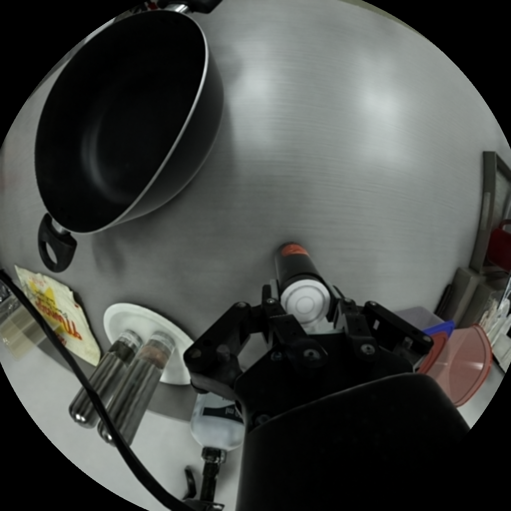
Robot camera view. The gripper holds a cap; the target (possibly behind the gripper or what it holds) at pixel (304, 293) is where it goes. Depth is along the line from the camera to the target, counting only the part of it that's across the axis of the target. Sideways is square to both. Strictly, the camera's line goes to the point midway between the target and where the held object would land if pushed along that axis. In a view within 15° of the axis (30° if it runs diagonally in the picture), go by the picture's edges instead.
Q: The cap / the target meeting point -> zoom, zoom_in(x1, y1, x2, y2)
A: zoom_in(250, 250, 360, 360)
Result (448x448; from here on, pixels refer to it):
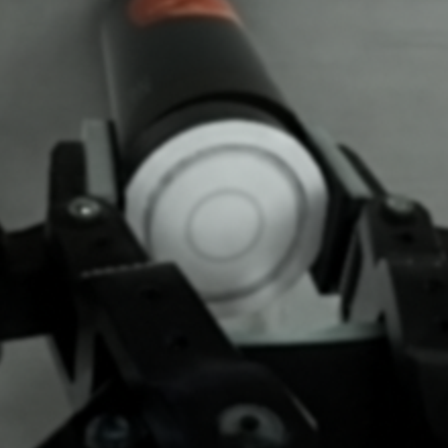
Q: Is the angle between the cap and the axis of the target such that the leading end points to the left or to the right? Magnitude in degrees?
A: Left, 4°
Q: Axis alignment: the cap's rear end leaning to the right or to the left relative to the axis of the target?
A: Right
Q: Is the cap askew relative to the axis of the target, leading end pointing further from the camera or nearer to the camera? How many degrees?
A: Further, 10°
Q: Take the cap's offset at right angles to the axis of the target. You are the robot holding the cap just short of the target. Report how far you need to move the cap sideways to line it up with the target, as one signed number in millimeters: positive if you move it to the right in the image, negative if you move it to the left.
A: +3.0 mm
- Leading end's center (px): (211, 199)
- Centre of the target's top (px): (220, 178)
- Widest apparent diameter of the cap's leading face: 203 px
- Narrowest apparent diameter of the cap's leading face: 180 px
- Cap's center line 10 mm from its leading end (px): (222, 220)
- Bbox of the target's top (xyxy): [124, 90, 313, 256]
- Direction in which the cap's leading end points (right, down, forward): [0.03, -0.17, 0.99]
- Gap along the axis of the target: 6.6 mm
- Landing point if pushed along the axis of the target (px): (206, 182)
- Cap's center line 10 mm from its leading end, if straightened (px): (220, 229)
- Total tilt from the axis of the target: 11°
